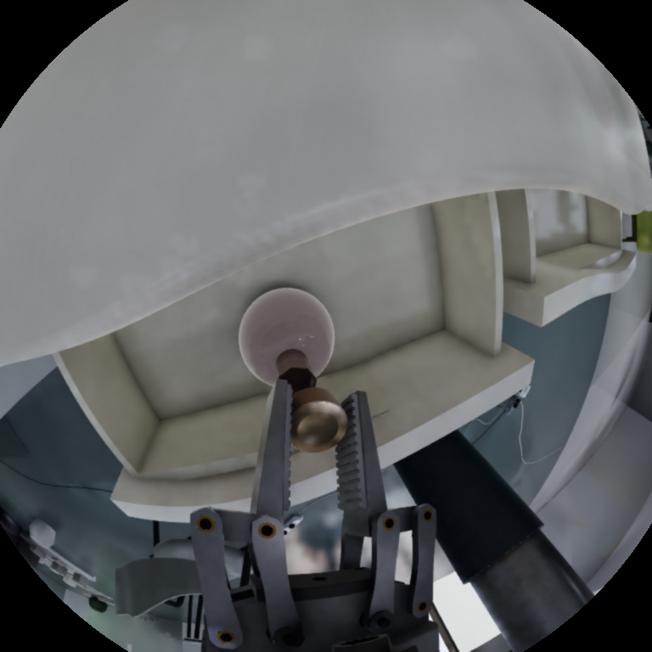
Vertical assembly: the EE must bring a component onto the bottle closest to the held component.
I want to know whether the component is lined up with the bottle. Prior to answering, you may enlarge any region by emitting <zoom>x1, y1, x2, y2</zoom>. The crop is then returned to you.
<zoom>260, 340, 360, 440</zoom>
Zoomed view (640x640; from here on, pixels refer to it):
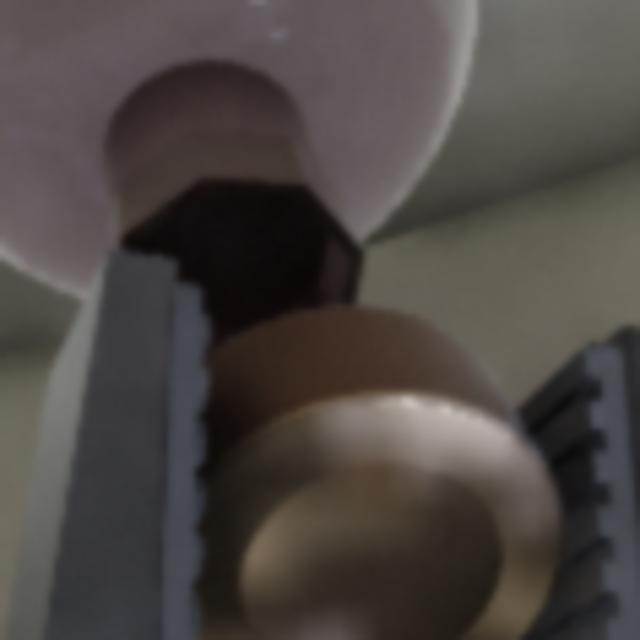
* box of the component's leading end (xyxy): [142, 301, 510, 616]
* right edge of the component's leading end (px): (509, 415)
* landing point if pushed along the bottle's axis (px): (280, 291)
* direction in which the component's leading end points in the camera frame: [-0.24, -0.23, 0.94]

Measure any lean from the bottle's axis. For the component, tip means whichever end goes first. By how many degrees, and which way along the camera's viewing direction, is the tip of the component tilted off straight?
5° away from the camera

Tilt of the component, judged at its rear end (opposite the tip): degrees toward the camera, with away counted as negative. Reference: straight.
5°

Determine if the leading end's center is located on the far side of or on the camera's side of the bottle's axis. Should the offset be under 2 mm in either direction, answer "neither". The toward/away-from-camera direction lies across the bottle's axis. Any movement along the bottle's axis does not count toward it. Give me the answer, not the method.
neither

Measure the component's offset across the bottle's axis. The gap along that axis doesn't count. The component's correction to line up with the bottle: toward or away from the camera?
Toward
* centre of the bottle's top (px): (237, 288)
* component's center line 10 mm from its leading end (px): (357, 539)
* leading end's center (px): (330, 468)
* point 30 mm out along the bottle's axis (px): (286, 492)
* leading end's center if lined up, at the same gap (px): (280, 466)
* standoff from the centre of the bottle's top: 27 mm
